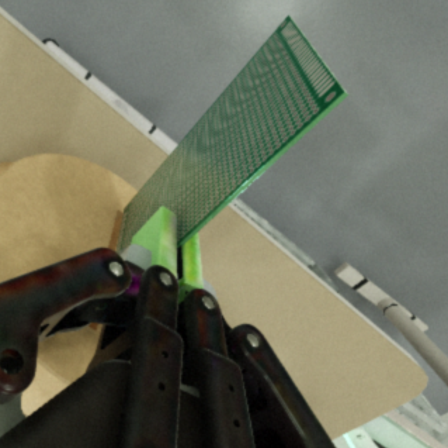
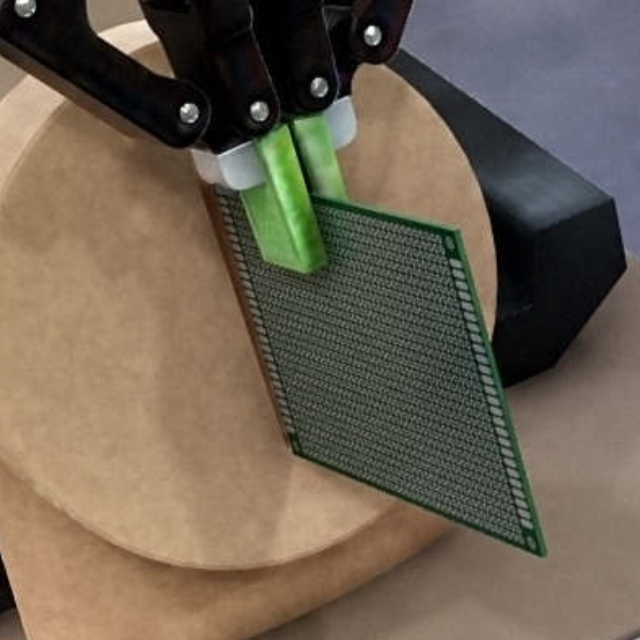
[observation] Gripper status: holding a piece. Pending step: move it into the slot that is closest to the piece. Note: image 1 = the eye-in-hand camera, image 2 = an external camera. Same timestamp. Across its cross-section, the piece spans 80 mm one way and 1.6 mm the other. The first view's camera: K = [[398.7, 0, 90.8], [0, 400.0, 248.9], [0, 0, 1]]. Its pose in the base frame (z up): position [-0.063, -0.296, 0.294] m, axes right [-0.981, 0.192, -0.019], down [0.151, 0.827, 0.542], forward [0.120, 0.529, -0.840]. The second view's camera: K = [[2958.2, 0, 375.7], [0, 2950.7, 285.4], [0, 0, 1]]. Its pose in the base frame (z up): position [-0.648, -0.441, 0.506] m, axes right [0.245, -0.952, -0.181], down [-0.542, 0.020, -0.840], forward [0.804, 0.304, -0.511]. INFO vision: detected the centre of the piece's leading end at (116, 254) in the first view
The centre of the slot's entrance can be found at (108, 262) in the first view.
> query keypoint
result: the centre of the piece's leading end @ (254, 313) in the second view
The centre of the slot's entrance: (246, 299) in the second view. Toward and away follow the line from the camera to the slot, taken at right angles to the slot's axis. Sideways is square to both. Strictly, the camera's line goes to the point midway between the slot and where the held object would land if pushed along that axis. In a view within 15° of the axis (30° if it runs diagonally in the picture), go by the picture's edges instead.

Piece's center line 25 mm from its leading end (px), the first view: (144, 225)
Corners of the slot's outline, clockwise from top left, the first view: (117, 209), (123, 213), (96, 330), (88, 326)
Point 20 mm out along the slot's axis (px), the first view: (132, 243)
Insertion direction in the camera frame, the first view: [-0.57, 0.47, 0.67]
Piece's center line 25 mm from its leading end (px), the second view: (300, 328)
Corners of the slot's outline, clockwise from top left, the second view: (187, 152), (204, 146), (302, 442), (287, 449)
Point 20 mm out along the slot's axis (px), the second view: (272, 310)
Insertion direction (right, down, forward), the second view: [-0.38, -0.12, 0.92]
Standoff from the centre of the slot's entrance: 5.3 mm
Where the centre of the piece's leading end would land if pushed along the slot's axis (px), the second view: (247, 310)
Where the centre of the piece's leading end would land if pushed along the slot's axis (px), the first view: (110, 259)
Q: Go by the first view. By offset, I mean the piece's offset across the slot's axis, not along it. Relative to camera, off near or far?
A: Far
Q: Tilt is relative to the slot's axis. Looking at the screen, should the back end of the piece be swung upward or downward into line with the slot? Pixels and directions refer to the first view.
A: downward
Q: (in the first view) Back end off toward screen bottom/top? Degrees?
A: Toward screen top, 8°
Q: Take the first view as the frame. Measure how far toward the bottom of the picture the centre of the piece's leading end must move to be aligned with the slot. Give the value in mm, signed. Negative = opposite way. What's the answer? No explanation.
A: 0.8
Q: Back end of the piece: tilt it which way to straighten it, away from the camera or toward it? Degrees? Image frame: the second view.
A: Toward the camera, 7°
